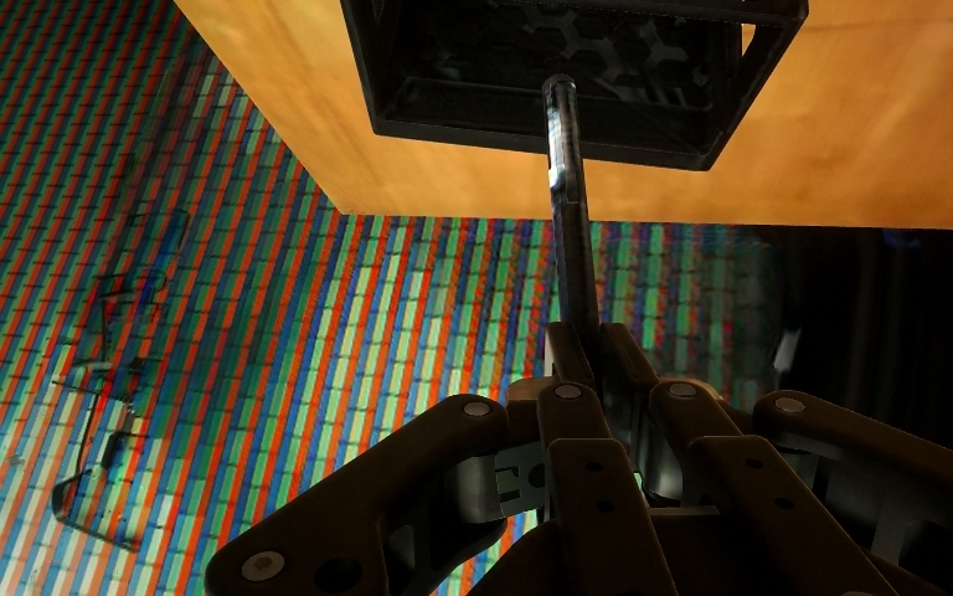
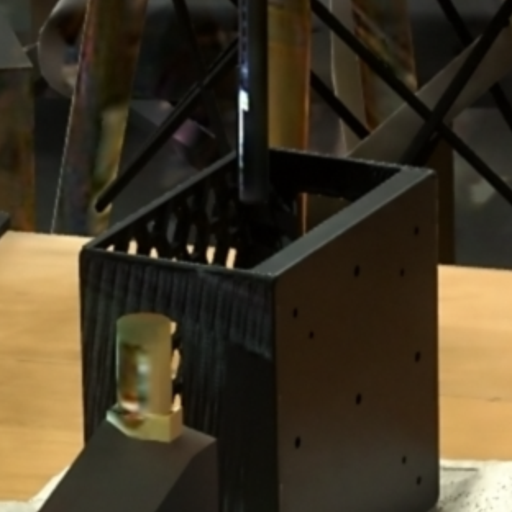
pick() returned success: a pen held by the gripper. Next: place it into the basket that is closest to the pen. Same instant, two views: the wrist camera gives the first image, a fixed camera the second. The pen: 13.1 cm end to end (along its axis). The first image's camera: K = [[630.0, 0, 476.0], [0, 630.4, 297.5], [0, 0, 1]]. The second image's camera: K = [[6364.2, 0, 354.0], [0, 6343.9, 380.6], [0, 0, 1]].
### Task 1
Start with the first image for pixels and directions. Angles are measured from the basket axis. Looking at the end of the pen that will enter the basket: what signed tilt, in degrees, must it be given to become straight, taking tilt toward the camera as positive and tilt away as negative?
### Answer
3°
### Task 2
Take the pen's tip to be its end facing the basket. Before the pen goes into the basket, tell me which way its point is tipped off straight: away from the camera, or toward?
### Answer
Away
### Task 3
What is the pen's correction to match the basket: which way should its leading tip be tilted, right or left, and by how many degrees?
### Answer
Right, 9 degrees
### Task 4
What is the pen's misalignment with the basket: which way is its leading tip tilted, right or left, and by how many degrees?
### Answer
Left, 9 degrees
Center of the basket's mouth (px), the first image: (549, 80)
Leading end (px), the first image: (558, 83)
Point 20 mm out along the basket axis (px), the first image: (543, 130)
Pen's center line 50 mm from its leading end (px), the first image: (570, 213)
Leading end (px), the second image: (254, 202)
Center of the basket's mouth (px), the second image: (251, 207)
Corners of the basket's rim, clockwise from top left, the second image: (92, 247), (252, 147), (404, 169), (249, 272)
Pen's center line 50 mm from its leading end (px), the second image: (253, 66)
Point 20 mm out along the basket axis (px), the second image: (250, 155)
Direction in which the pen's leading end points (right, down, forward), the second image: [0.00, 0.98, 0.20]
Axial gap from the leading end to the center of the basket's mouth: 1.1 mm
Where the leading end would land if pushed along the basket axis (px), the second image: (254, 205)
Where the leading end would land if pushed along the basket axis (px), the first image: (558, 80)
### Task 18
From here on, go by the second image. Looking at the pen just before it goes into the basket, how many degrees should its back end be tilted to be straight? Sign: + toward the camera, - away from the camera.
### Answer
+9°
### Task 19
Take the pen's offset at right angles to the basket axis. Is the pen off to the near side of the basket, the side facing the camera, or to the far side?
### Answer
far
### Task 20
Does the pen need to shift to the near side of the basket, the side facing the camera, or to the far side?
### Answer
near
